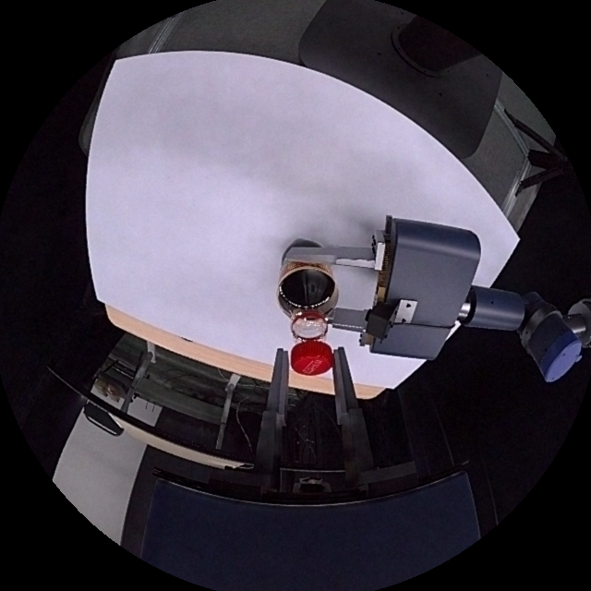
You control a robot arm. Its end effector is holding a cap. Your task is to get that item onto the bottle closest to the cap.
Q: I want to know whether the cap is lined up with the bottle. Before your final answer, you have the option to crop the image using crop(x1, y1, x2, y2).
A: crop(250, 290, 350, 390)
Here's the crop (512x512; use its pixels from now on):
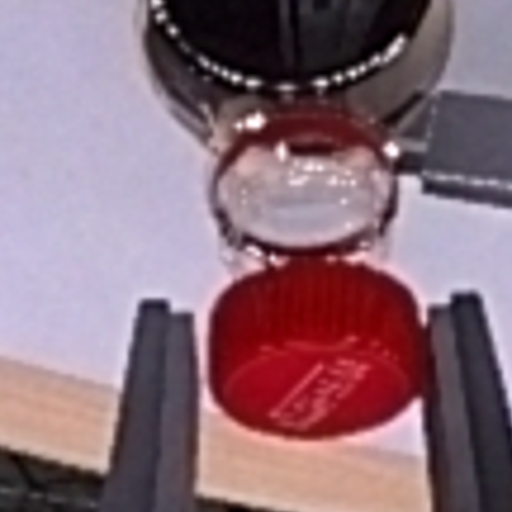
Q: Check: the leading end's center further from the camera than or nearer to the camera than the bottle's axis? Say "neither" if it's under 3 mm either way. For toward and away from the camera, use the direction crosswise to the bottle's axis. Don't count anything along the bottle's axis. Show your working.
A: Leading end at x=314, y=319, bottle at x=308, y=256
Gap along the axis ≈ 14.0 mm
Pushed straight on, it lands at x=310, y=247
Its miss has a component of 8.8 px nearer to the camera
Scale that way ≈ 4.55 px/mm
Offset = 8.8 / 4.55 = 1.9 mm
Final answer: neither
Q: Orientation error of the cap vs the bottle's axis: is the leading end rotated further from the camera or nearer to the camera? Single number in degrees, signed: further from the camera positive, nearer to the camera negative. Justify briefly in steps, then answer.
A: If it were straight, the cap would be seen about 50° from end-on
It's seen about 56° from end-on
Its rear end leans 56 - 50 = 6° further from the camera, so its leading end points nearer to the camera
Final answer: -6
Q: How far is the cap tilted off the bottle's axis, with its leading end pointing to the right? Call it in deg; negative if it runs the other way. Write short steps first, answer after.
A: Leading end at x=314, y=319
10 mm back along its center line: x=316, y=379
If it were straight, that would be at x=317, y=375
The difference has a component of 1.7 px to the left
At about 7.46 px/mm, that's 1.7 / 7.46 = 0.2 mm
Its rear end leans asin(0.2 / 10) = 1° that way, so its leading end points to the right
Final answer: 1
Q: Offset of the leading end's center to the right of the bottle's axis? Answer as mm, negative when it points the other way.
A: 0.3
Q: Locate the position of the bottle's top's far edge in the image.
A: x=311, y=310
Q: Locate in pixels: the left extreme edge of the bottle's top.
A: x=224, y=261
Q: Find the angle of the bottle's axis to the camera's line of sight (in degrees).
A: 47°
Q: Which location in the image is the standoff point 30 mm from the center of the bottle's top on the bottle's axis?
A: x=317, y=420
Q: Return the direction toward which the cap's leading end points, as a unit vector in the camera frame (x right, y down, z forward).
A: [0.02, -0.65, 0.76]
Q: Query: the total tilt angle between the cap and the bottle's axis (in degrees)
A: 6°
